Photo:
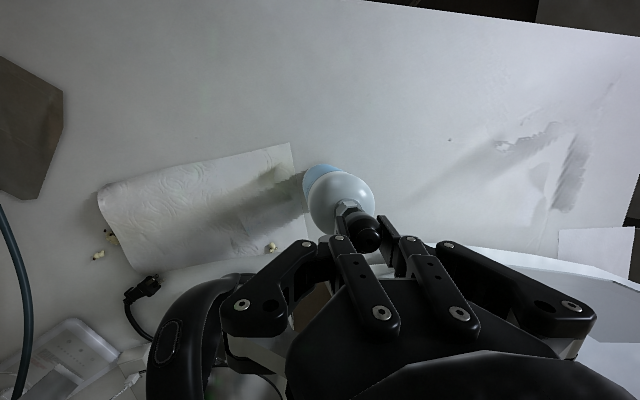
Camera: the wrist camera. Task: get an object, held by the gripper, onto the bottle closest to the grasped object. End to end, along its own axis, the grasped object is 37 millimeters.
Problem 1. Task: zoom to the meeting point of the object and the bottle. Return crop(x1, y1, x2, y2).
crop(310, 190, 410, 290)
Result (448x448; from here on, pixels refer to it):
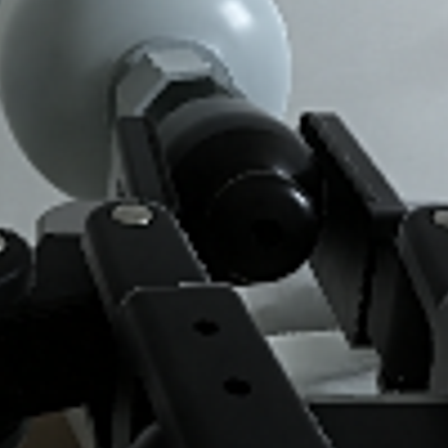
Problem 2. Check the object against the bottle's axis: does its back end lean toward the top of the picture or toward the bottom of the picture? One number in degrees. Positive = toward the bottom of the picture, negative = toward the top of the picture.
-7
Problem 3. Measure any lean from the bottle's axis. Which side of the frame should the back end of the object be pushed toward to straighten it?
Right
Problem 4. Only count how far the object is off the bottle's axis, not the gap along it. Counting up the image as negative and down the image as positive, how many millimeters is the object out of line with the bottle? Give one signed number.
+6 mm
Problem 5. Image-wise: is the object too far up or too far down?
Too far down
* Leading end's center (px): (216, 173)
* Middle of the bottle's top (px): (192, 127)
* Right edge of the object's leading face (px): (295, 172)
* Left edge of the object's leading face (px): (137, 175)
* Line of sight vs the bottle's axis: 23 degrees
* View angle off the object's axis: 17 degrees
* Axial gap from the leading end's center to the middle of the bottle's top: 0.007 m
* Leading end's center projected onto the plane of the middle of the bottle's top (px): (205, 159)
